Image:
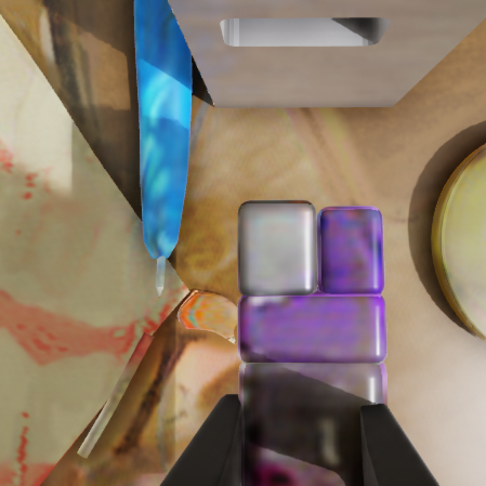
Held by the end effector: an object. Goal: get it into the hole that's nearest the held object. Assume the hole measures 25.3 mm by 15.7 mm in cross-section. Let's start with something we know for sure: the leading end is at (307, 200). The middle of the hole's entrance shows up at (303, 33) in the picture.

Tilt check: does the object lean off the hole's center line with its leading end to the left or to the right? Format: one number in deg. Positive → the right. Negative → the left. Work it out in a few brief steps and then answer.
Leading end at (307, 200)
30 mm back along its center line: (310, 401)
If it were straight, that would be at (309, 400)
The difference has a component of 0.8 px to the right
At about 6.67 px/mm, that's 0.8 / 6.67 = 0.1 mm
Its back end leans asin(0.1 / 30) = 0° that way
Answer: 0

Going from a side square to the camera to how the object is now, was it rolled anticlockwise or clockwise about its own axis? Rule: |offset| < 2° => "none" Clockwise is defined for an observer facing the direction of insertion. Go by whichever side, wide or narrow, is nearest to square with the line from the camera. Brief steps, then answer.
Across its leading end, its midline runs from (240, 201) to (375, 199)
Square to the camera, that would run from (240, 201) to (375, 199)
So it's rolled about 0°
Answer: none

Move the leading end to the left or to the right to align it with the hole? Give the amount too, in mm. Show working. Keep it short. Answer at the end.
Leading end at (307, 200), hole at (303, 33)
Gap along the axis ≈ 25.9 mm
Pushed straight in, it lands at (305, 38)
Its miss has a component of 2.0 px to the right
Scale that way ≈ 6.33 px/mm
Offset = 2.0 / 6.33 = 0.3 mm
Answer: left, 0.3 mm

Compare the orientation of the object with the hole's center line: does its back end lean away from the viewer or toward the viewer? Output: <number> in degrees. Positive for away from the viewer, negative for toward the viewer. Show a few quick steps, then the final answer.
If it were straight, the object would be seen about 88° from end-on
It's seen about 88° from end-on
Its back end leans 88 - 88 = 0°
Answer: 0

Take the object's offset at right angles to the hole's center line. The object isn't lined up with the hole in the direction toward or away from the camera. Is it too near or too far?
Too far

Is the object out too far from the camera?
Yes

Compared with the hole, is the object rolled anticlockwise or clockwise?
anticlockwise

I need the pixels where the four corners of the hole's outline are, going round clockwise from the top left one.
(218, 18), (393, 17), (376, 45), (225, 46)

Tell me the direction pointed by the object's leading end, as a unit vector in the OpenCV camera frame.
[-0.01, -0.99, 0.13]

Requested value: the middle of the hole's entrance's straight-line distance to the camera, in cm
10.8 cm

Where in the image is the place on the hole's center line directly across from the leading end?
(305, 199)
